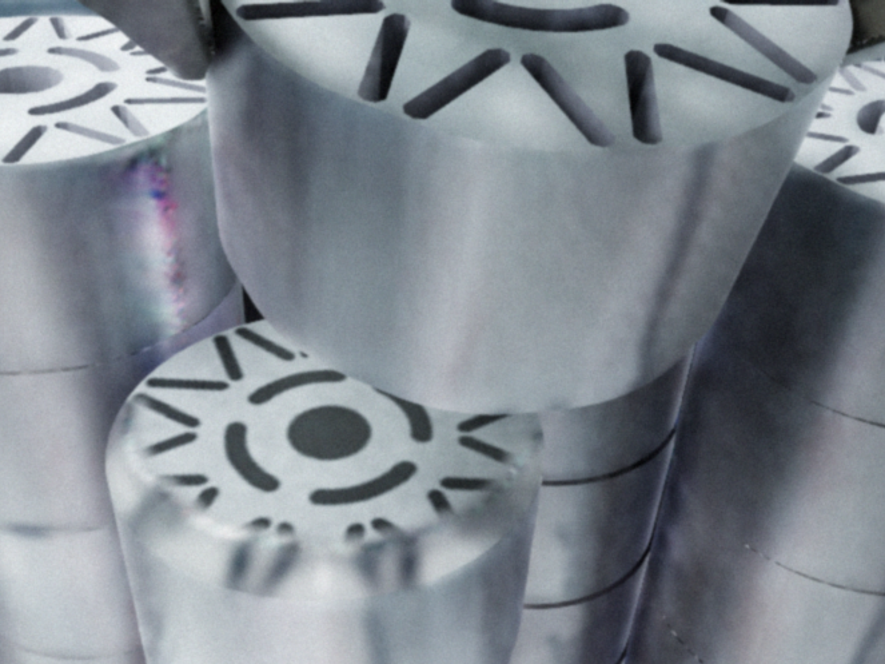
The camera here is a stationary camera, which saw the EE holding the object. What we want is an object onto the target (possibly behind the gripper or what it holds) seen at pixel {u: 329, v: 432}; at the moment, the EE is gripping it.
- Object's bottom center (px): (478, 209)
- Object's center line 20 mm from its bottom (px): (499, 93)
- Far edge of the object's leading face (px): (474, 59)
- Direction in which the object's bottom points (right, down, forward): [-0.10, 0.61, 0.78]
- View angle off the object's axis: 49°
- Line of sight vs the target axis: 49°
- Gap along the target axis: 43.6 mm
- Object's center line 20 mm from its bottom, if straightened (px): (488, 74)
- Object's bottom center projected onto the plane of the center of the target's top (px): (460, 435)
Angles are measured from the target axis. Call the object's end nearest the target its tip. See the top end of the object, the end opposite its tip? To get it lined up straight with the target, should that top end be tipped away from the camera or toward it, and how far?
Away from the camera, 14 degrees.
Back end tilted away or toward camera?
toward
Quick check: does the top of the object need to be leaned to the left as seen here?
Yes.
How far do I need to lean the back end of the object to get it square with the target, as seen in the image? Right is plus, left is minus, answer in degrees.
-3°
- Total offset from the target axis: 22.8 mm
